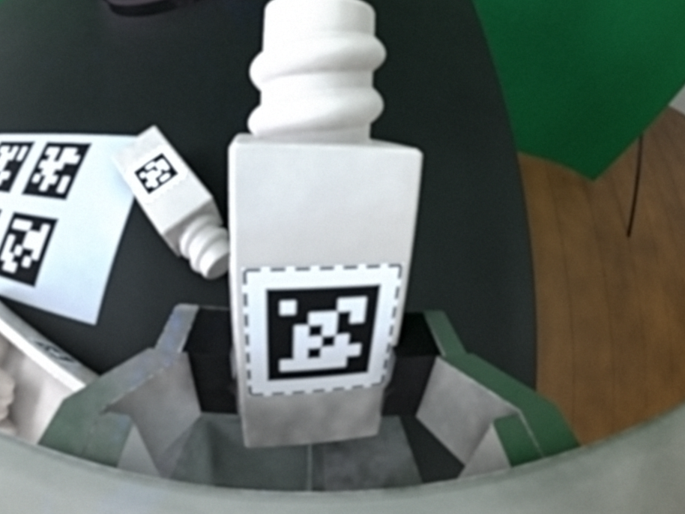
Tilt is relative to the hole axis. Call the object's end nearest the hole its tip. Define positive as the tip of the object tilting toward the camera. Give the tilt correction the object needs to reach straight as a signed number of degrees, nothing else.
9
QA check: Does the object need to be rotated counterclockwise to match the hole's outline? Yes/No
No
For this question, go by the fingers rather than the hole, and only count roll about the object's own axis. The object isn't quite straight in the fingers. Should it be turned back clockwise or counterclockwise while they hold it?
It should be turned back clockwise, 8 degrees.
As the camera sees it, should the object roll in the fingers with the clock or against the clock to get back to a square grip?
with the clock
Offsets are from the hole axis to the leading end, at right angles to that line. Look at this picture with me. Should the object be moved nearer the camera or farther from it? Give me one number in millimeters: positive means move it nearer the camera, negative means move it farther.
+1.7 mm
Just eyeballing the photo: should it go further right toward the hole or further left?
It should go further left.
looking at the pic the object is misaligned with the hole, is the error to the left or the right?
to the right
